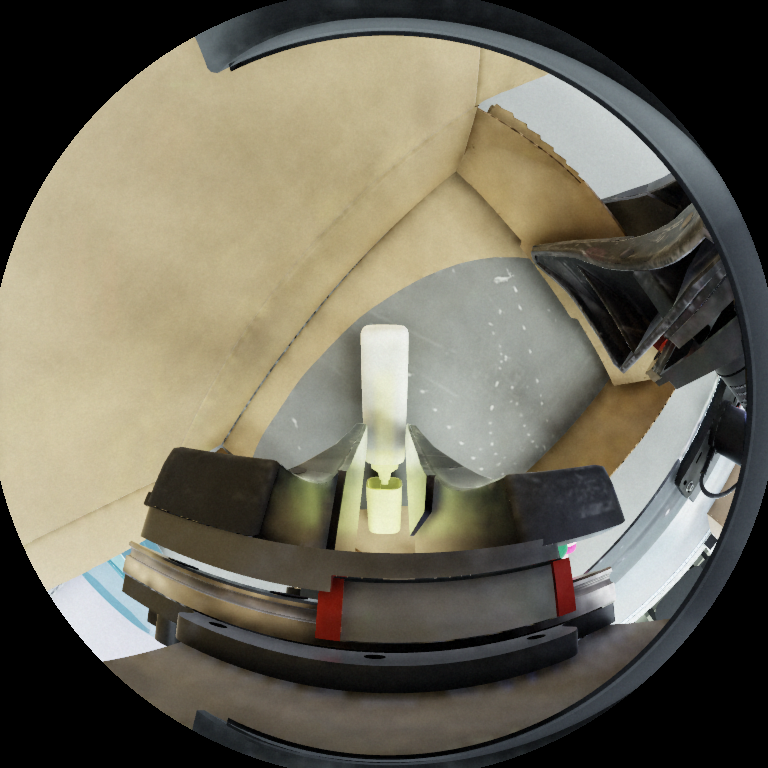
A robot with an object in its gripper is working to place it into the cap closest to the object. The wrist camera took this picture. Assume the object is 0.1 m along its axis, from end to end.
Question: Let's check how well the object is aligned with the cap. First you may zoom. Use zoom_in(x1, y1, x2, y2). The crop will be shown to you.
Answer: zoom_in(340, 430, 440, 530)
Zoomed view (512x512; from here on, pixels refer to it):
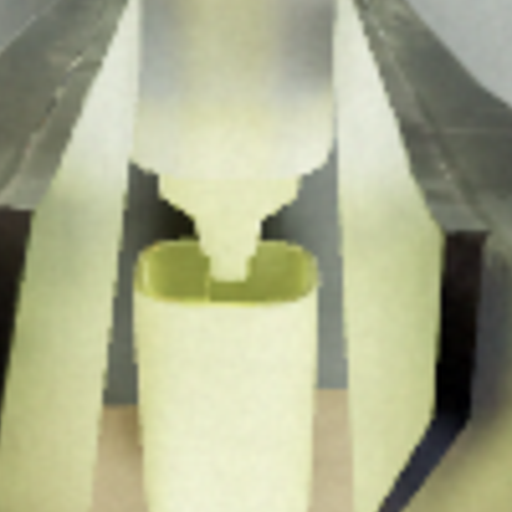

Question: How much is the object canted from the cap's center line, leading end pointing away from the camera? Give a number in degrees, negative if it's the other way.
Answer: 10

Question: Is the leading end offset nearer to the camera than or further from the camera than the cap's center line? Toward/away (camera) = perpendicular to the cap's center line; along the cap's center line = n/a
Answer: Nearer

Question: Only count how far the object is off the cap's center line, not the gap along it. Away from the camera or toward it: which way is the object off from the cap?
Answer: toward

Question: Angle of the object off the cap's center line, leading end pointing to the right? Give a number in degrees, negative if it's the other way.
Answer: 0

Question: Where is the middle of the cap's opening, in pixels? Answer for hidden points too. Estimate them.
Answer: (226, 271)

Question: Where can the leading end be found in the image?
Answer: (228, 276)

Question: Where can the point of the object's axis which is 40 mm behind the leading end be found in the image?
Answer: (228, 16)

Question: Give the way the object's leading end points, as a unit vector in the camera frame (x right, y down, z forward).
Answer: [0.00, 0.92, 0.40]

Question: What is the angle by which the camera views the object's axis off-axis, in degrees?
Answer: 46 degrees

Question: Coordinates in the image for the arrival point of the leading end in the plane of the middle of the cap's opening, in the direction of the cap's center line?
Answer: (228, 287)
